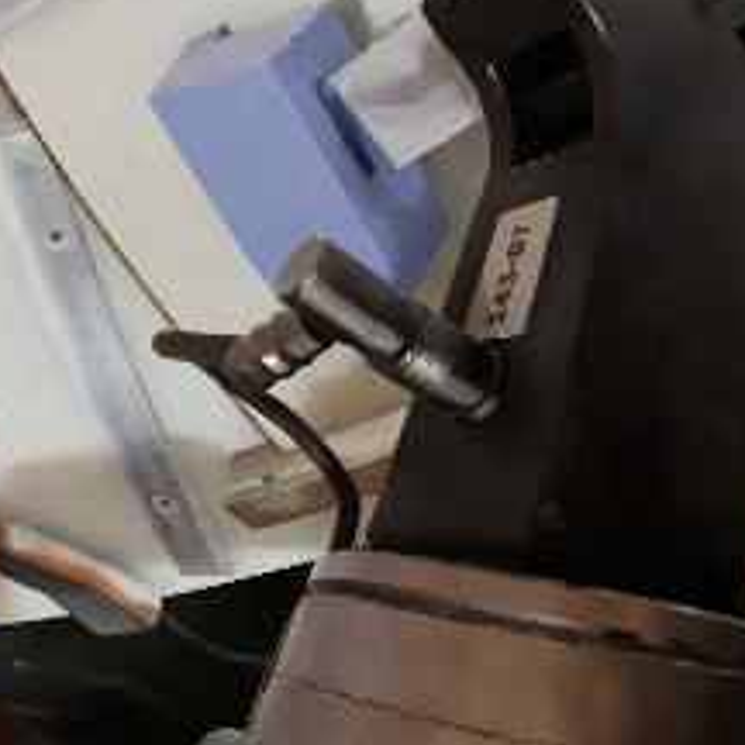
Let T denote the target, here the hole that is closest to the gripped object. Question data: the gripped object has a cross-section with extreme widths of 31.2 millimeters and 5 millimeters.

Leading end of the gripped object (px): [363, 122]
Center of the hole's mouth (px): [345, 129]
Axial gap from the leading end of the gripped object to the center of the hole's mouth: 3.8 mm
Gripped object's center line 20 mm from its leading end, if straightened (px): [423, 108]
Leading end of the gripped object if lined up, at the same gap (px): [356, 126]
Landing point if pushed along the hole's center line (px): [353, 125]
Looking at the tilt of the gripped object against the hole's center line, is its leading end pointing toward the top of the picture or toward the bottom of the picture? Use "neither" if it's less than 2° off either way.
Down
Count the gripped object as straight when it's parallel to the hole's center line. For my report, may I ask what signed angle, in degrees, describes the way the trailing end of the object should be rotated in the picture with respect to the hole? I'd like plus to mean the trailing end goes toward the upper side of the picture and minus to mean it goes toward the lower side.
-15°
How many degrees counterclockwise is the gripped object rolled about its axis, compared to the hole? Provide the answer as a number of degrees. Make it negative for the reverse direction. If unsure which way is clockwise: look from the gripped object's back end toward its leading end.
-2
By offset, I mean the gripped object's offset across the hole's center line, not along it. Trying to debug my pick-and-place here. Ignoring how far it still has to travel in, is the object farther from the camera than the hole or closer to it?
Farther
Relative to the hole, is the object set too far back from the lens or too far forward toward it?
Too far back from the lens, 3.8 mm.
